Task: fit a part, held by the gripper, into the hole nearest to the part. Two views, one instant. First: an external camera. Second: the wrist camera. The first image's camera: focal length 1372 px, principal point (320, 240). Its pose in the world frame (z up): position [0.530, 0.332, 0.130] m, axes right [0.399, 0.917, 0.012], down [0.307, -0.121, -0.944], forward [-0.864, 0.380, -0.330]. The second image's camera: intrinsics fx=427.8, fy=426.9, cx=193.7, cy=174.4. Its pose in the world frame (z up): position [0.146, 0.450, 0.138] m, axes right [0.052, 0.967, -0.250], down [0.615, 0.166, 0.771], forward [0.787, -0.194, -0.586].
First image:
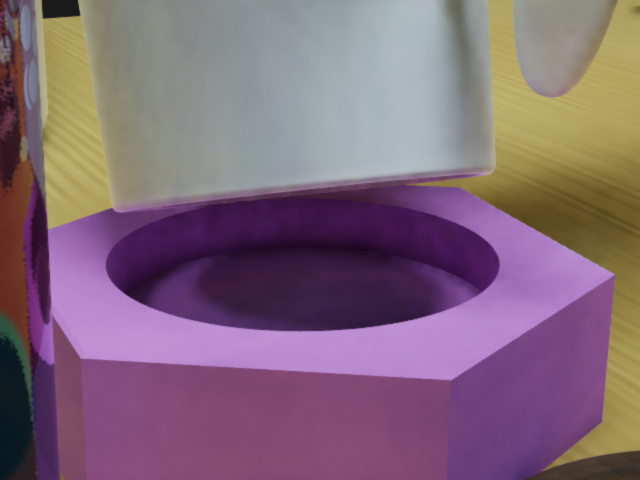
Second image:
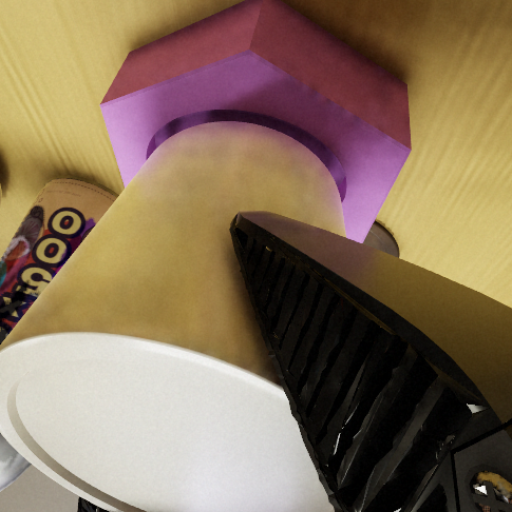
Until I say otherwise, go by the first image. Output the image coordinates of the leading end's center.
(305, 195)

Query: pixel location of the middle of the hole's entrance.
(303, 256)

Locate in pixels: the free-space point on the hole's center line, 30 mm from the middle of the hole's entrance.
(304, 114)

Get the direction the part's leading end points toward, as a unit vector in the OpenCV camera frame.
[0.09, 1.00, 0.03]

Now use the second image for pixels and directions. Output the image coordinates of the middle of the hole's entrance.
(241, 181)

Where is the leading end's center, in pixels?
(235, 207)

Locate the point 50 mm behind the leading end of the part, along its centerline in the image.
(209, 310)

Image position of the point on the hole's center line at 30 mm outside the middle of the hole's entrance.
(225, 245)

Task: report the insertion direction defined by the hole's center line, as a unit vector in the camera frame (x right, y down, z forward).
[0.25, -0.77, 0.59]

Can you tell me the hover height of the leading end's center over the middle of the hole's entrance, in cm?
1.31 cm

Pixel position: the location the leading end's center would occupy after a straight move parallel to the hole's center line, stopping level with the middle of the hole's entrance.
(241, 181)

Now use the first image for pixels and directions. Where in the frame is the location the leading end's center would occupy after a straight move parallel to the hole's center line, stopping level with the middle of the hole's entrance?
(304, 256)

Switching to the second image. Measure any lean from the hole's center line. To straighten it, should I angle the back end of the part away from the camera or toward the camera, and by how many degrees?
Away from the camera, 19 degrees

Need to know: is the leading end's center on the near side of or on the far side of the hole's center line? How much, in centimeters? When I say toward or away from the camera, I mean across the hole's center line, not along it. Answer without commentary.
near side, 0.01 cm

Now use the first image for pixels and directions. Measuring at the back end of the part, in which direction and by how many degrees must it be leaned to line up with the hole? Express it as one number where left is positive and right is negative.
-6°

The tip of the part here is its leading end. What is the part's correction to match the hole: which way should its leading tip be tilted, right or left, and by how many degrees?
Left, 6 degrees
